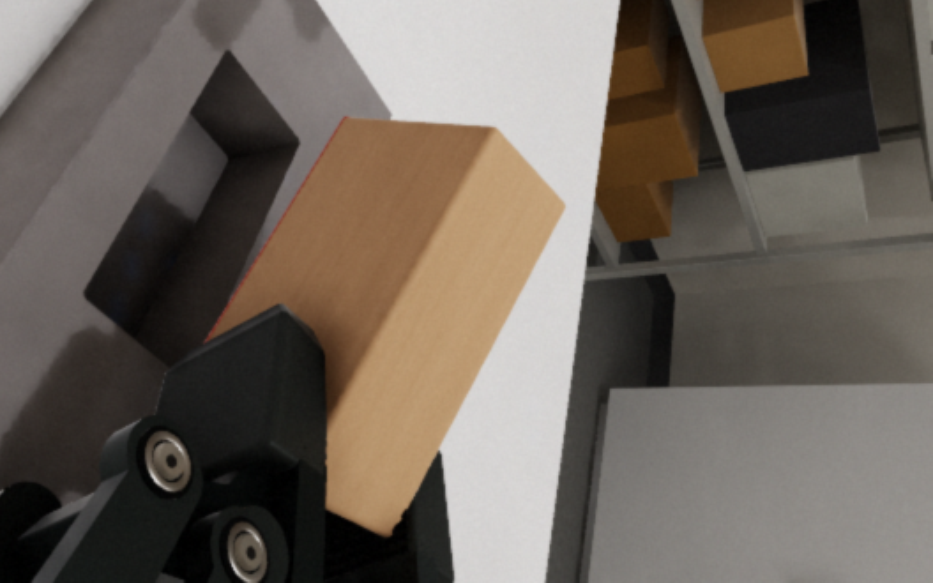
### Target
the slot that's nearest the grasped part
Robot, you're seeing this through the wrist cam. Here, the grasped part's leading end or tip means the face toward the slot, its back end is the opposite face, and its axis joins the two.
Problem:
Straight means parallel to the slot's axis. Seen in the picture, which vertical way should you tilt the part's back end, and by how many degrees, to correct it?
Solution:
Up, 13°

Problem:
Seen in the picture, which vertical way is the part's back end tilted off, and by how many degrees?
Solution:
Down, 13°

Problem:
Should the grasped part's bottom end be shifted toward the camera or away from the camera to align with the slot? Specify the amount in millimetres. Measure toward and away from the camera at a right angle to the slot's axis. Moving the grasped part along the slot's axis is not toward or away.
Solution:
3.1 mm away

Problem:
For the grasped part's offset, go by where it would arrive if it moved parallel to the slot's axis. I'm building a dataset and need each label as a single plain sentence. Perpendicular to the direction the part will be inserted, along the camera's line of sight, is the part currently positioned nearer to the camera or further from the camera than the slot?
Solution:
It is positioned nearer to the camera.

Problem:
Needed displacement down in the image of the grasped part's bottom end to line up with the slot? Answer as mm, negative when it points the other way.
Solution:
-13.0

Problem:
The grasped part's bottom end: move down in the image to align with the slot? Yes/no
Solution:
No

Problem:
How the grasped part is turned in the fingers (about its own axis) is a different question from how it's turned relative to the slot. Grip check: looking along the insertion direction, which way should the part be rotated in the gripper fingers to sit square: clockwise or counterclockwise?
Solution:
Clockwise

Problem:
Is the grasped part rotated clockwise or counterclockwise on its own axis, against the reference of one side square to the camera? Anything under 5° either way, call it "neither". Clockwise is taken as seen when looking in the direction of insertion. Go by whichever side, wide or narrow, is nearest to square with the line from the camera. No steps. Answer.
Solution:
Clockwise

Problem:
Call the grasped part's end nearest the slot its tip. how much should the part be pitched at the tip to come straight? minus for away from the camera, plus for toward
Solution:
+21°

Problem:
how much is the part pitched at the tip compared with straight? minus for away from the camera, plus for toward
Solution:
-21°

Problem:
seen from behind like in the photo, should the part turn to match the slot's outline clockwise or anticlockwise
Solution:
clockwise

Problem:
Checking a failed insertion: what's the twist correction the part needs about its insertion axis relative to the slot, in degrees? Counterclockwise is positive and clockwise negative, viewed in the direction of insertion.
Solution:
-8°

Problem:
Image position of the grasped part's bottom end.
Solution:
(301, 280)

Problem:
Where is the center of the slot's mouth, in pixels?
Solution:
(209, 205)

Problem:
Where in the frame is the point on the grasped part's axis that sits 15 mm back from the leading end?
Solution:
(366, 304)

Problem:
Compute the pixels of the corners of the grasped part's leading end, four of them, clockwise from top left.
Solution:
(342, 113), (415, 181), (260, 447), (166, 399)

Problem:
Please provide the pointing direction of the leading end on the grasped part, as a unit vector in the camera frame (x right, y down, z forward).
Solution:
[-0.60, -0.15, 0.79]

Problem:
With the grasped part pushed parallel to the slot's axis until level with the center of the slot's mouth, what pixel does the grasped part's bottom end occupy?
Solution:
(208, 291)

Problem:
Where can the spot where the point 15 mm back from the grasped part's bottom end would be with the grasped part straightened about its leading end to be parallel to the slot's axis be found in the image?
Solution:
(392, 270)

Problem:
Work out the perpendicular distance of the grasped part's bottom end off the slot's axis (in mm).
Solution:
13.3
